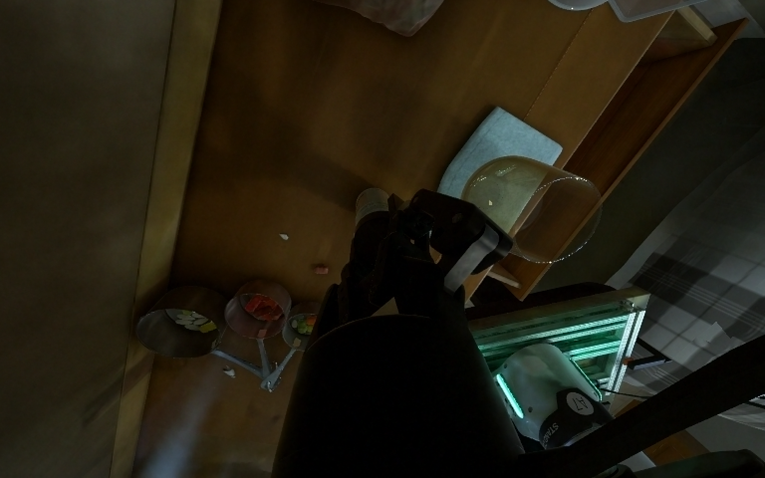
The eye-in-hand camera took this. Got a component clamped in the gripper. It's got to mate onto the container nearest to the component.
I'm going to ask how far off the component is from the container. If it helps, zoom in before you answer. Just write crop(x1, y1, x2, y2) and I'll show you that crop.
crop(330, 190, 430, 290)
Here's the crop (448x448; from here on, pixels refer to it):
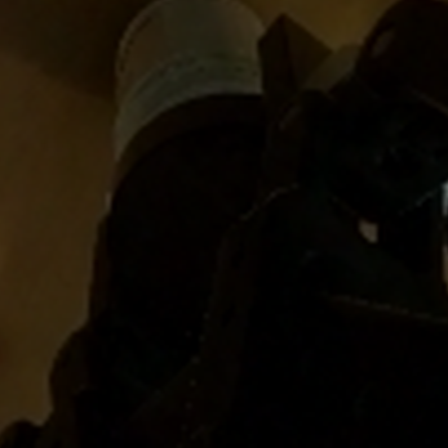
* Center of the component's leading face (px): [232, 203]
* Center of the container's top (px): [223, 180]
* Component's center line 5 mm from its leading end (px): [233, 218]
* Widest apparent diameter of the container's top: 202 px
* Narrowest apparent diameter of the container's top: 186 px
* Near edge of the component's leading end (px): [203, 94]
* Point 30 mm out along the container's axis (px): [238, 243]
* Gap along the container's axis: 13.6 mm
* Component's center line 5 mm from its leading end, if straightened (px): [234, 214]
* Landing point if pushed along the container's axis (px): [225, 176]
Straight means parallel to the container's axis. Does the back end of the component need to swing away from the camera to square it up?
No
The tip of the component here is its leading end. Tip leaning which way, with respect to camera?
Toward the camera.
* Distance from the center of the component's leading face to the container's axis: 0.8 mm
